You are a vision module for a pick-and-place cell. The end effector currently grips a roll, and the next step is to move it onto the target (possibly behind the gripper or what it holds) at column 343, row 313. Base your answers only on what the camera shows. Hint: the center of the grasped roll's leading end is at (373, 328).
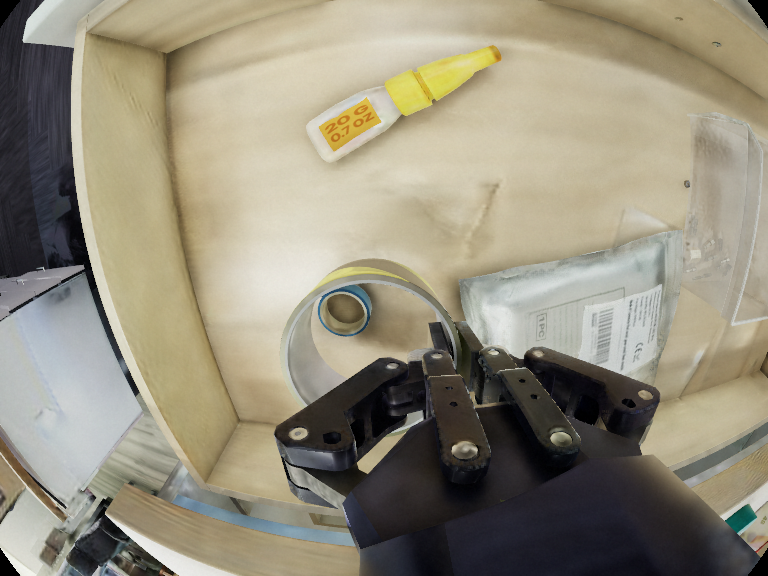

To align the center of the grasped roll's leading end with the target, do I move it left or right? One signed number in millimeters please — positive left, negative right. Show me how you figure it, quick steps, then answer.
Leading end at (373, 328), target at (343, 313)
Gap along the axis ≈ 9.9 mm
Pushed straight on, it lands at (375, 320)
Its miss has a component of 32.7 px right
Scale that way ≈ 1.56 px/mm
Offset = 32.7 / 1.56 = 21.0 mm
So: 21.0
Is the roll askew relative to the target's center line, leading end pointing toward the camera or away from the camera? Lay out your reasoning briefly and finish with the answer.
Leading end at (373, 328)
30 mm back along its center line: (371, 347)
If it were straight, that would be at (367, 356)
The difference has a component of 8.9 px toward the camera
At about 1.55 px/mm, that's 8.9 / 1.55 = 5.7 mm
Its tail end leans asin(5.7 / 30) = 11° that way, so its leading end points away from the camera
So: Away
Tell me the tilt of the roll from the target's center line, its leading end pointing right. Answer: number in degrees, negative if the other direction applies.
-1
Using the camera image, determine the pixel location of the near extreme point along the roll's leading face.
(395, 261)
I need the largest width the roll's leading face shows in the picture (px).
139 px
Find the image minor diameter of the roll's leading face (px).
130 px
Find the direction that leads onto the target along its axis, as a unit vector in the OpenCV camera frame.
[0.08, -0.38, 0.92]
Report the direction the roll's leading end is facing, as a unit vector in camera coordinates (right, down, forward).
[0.00, -0.21, 0.98]
